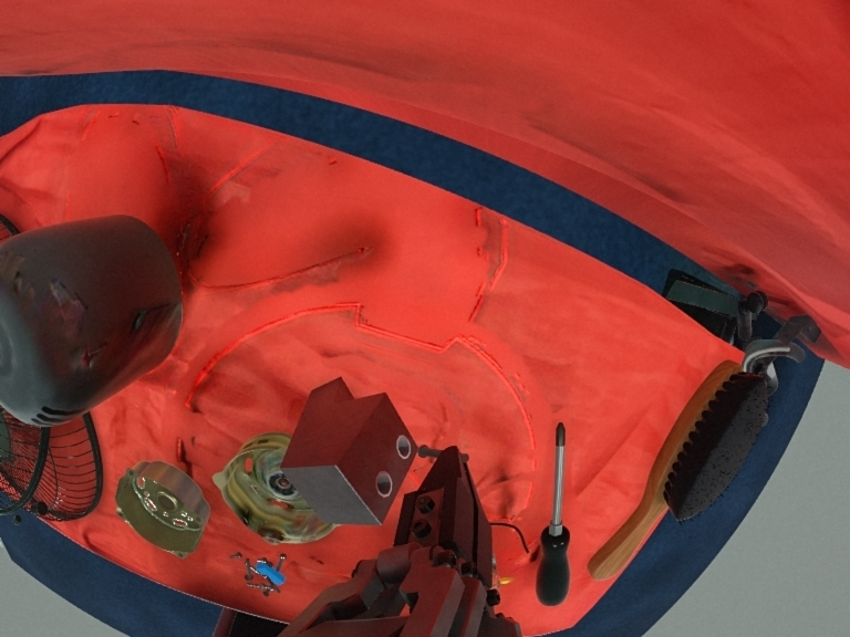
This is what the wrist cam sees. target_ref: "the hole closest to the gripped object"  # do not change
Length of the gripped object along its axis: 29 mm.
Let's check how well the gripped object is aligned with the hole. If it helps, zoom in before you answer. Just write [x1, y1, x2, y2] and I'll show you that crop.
[370, 380, 490, 500]
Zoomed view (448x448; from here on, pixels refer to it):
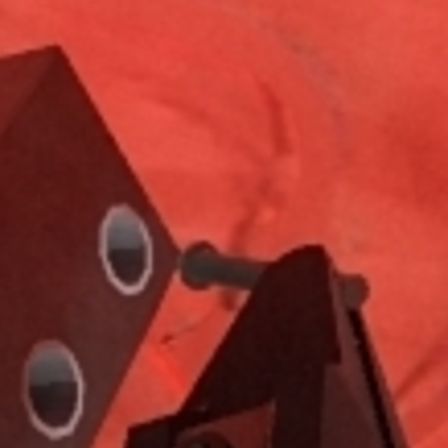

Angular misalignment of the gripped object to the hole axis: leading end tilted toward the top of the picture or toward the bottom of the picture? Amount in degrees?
11° up

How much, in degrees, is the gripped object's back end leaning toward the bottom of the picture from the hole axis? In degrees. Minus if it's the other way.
11

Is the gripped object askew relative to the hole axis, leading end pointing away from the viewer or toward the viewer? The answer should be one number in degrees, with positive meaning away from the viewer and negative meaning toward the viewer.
21

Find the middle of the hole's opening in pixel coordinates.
(126, 249)

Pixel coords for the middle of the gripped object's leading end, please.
(190, 264)

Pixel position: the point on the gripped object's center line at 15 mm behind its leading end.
(271, 278)

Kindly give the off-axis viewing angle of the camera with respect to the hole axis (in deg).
56

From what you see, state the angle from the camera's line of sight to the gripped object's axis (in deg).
40

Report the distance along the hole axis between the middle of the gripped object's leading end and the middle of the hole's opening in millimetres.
9.1 mm

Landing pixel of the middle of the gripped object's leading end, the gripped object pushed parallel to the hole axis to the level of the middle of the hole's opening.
(129, 272)
